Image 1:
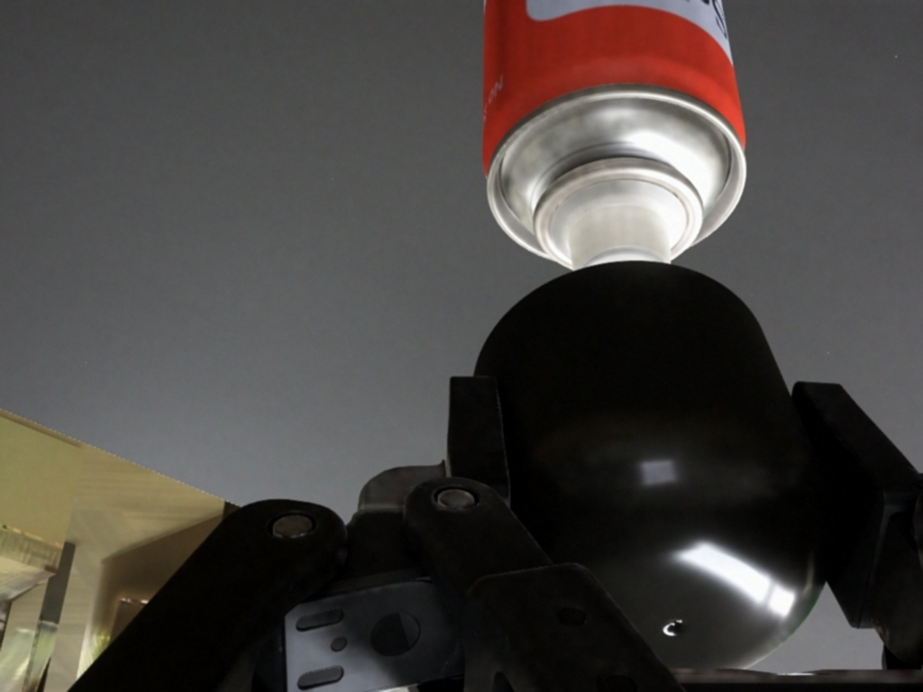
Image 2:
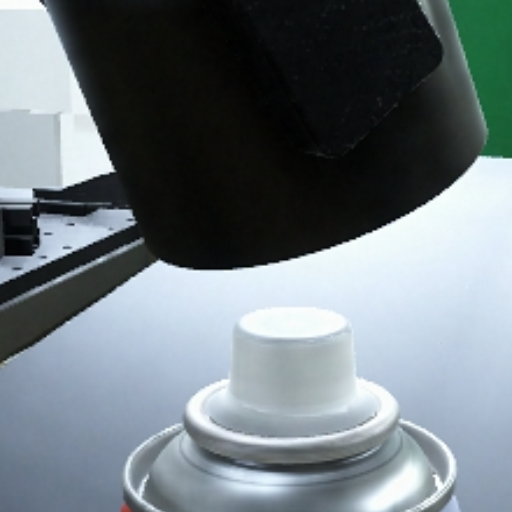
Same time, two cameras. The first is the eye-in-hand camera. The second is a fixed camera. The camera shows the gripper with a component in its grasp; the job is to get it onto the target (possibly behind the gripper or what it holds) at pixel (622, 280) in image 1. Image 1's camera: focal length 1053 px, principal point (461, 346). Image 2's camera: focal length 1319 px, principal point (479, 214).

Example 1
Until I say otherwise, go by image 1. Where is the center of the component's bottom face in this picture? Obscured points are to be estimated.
(620, 388)
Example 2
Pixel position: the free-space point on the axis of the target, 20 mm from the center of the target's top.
(630, 372)
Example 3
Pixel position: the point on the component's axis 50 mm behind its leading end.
(671, 609)
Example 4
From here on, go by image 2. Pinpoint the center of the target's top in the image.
(293, 321)
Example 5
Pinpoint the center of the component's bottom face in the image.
(316, 178)
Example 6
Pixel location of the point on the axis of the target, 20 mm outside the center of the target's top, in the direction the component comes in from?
(294, 189)
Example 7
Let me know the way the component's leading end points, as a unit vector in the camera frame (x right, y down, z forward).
[0.27, 0.87, 0.41]
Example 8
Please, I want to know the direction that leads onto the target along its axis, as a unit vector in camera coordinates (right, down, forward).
[-0.03, 0.98, 0.21]
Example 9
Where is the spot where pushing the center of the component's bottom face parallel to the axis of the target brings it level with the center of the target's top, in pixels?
(314, 320)
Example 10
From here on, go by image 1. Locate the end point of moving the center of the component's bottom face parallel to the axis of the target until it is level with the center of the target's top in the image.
(612, 289)
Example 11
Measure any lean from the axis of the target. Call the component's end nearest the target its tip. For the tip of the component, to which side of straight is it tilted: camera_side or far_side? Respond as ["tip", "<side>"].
["tip", "far_side"]
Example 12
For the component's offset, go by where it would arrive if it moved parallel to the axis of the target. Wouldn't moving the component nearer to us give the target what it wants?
Yes
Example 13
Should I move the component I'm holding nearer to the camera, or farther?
I should move it nearer.
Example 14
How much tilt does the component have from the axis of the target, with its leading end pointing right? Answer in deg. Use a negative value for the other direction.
-5.4
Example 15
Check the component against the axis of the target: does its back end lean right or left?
Right
